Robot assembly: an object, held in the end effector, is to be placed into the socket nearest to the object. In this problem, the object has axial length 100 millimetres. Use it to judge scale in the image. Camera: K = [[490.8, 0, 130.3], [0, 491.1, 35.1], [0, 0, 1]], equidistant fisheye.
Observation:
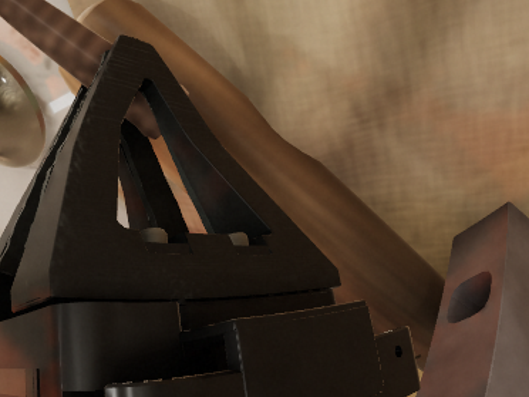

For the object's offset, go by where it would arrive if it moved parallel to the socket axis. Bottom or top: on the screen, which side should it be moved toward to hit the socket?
top
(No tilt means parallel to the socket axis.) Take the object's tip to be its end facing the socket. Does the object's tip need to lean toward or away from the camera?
It needs to lean toward the camera.
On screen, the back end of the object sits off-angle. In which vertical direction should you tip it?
Up
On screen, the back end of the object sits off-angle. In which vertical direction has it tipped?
Down
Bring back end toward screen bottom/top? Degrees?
Toward screen top, 2°
